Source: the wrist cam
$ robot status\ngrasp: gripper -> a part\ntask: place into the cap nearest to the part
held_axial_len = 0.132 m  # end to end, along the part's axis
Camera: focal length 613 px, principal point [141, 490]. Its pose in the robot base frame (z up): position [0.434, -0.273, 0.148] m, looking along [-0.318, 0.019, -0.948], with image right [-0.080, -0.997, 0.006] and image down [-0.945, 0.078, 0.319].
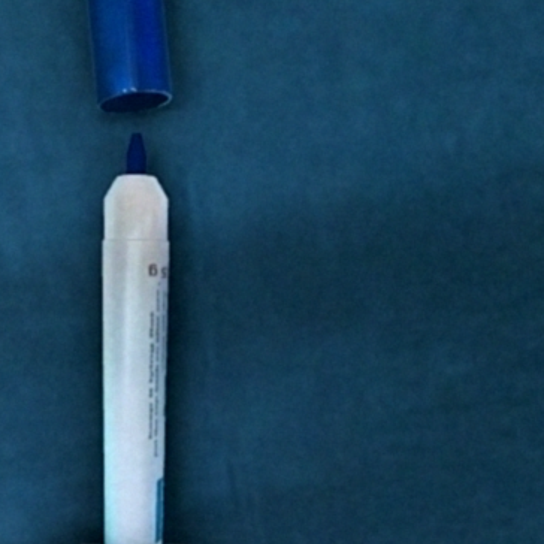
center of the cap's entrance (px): [134, 102]
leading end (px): [136, 133]
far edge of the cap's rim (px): [135, 111]
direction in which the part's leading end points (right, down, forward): [0.01, -0.95, -0.32]
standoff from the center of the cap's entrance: 5.5 mm
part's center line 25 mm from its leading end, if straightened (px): [149, 265]
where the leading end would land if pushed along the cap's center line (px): [133, 102]

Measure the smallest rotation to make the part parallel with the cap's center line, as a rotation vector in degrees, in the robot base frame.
[0, 0, 7]

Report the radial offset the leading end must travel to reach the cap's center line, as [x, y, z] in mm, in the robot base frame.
[0.0, -0.2, -0.1]

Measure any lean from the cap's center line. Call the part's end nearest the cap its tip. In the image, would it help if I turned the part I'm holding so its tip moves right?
No

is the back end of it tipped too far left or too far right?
left

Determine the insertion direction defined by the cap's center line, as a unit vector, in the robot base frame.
[1.00, 0.03, 0.00]

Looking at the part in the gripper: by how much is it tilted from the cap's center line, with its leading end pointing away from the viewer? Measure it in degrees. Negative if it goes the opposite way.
0
